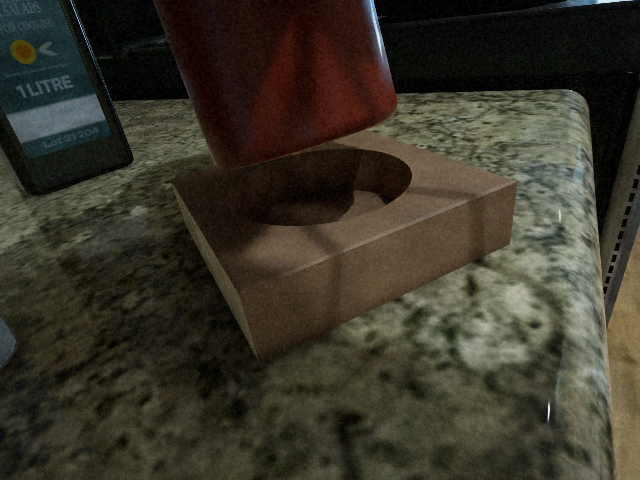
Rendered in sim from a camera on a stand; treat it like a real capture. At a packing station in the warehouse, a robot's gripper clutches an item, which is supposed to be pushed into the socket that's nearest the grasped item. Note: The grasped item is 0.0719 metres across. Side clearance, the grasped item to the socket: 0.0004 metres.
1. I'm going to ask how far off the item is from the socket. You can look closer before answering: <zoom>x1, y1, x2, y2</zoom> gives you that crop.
<zoom>210, 0, 530, 320</zoom>
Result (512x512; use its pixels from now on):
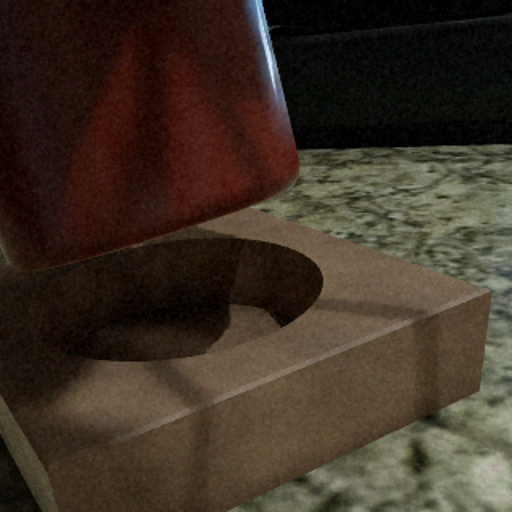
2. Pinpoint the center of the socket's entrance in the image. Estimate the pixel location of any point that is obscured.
(173, 288)
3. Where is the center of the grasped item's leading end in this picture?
(157, 230)
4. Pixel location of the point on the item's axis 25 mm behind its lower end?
(124, 123)
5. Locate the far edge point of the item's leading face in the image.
(161, 222)
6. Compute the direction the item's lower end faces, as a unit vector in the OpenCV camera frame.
[0.29, 0.92, 0.28]
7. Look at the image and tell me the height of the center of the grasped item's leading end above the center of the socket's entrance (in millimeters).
14.4 mm
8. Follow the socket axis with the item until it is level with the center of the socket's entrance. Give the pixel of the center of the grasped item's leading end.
(165, 285)
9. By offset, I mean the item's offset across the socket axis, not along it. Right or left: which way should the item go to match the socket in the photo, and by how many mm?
Right, 1.8 mm
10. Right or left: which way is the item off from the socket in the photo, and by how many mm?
Left, 1.8 mm
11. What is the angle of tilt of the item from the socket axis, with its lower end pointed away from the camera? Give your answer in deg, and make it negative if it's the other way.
-14
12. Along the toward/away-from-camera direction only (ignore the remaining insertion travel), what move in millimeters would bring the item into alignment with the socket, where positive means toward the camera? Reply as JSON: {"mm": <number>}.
{"mm": 2.8}
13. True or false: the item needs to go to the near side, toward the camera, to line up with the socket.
True
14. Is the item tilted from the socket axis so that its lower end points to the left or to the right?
Right
